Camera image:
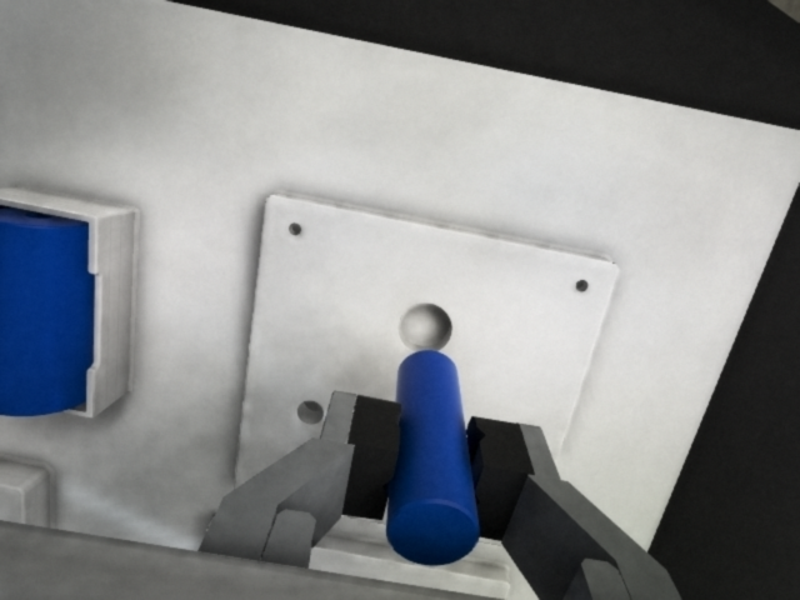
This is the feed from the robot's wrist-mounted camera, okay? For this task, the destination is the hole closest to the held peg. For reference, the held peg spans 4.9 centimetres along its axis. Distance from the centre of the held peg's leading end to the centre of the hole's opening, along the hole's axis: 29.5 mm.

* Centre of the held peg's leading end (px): [427, 375]
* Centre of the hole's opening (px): [424, 329]
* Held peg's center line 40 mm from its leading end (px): [431, 494]
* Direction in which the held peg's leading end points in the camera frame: [0.03, -0.41, 0.91]
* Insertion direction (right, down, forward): [0.04, -0.27, 0.96]
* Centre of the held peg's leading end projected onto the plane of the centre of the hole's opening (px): [425, 337]

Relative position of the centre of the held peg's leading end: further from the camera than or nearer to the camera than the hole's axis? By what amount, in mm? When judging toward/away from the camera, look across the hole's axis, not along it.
Further, 2.8 mm

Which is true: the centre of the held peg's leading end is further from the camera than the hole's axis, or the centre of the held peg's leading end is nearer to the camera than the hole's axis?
Further

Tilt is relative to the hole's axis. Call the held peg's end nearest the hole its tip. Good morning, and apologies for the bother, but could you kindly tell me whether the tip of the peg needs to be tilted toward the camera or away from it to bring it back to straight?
Away

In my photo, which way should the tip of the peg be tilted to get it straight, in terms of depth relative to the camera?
Away from the camera

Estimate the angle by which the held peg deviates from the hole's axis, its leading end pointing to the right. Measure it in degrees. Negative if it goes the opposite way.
1
